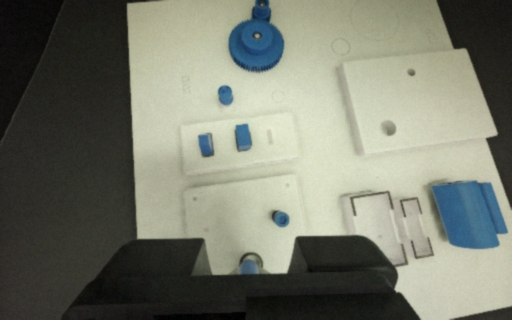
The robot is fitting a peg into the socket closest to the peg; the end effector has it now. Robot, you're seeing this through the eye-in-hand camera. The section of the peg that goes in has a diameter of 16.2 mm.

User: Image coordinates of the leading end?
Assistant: (248, 269)

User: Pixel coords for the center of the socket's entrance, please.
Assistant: (251, 265)

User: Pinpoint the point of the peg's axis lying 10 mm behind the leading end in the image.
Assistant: (248, 273)

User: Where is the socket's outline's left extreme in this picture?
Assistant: (241, 265)

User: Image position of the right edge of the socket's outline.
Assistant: (260, 264)

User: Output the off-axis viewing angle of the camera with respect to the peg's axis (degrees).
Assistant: 19

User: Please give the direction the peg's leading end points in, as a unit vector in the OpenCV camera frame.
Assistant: [-0.04, 0.18, 0.98]

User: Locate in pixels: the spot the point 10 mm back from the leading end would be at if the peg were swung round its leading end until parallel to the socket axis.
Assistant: (248, 273)

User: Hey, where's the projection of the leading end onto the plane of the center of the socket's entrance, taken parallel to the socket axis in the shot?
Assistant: (248, 264)

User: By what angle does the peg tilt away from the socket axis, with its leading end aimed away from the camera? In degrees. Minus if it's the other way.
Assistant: 0

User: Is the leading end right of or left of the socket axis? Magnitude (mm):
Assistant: 2.6 mm left

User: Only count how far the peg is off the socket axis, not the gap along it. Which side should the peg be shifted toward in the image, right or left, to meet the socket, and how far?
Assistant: Right, 2.6 mm

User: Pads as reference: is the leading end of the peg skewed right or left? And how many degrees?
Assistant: 0 degrees

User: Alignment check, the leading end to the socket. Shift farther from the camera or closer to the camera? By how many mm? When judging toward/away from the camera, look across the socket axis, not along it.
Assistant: 0.4 mm farther
